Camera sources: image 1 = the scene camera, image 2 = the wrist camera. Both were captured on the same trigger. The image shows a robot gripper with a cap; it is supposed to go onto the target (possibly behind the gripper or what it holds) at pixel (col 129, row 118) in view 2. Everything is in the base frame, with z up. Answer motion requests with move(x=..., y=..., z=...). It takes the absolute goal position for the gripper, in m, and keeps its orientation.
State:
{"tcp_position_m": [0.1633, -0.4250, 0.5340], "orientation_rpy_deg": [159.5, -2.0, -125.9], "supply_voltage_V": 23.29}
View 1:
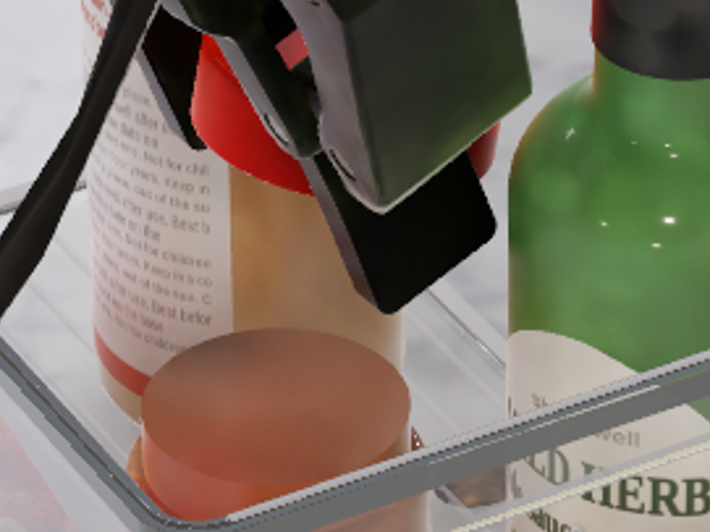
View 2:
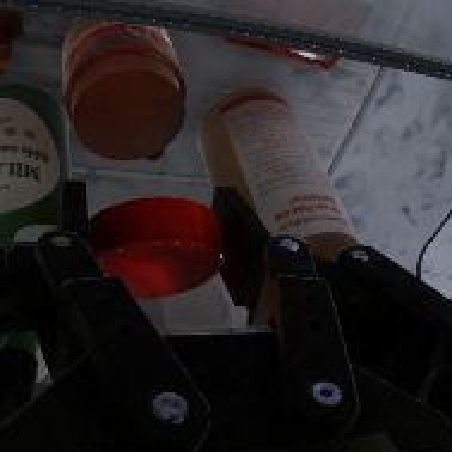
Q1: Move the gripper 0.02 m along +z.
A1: move(x=0.1633, y=-0.4250, z=0.5540)
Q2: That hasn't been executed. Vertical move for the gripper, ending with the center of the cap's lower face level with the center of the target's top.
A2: move(x=0.1633, y=-0.4250, z=0.4941)
